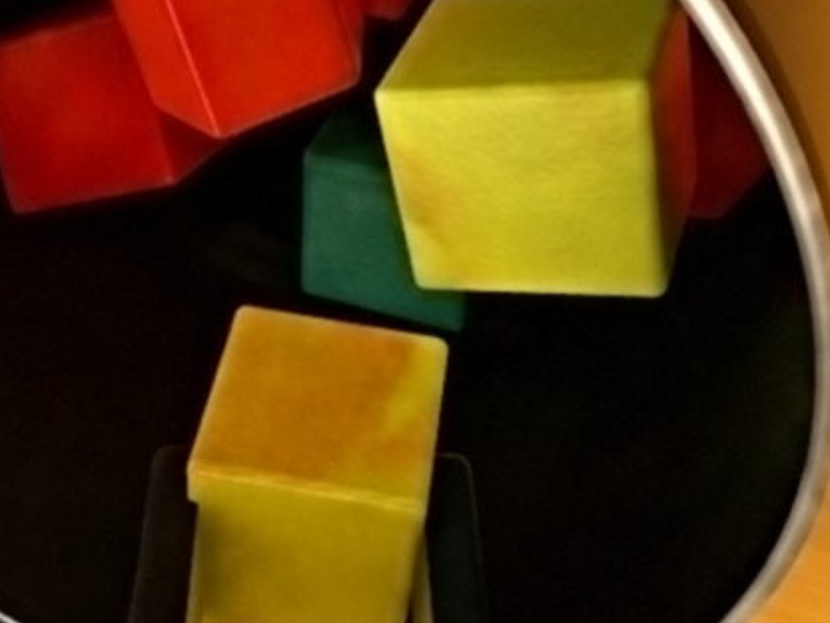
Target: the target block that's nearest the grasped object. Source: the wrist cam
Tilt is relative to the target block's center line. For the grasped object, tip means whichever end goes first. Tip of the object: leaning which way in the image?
Left
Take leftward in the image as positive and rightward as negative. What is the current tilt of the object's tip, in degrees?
11°
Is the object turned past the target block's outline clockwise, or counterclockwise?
clockwise
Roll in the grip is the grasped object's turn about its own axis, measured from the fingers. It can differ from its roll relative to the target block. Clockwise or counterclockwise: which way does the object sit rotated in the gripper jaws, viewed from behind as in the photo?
Clockwise
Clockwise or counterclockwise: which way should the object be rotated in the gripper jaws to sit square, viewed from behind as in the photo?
Counterclockwise
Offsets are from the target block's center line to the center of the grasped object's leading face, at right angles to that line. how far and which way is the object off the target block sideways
5.7 mm right
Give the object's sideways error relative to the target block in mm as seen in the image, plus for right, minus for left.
+5.7 mm
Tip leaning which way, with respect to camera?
Away from the camera.
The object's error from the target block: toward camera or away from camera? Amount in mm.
Toward camera, 11.9 mm.
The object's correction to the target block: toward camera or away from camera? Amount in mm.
Away from camera, 11.9 mm.
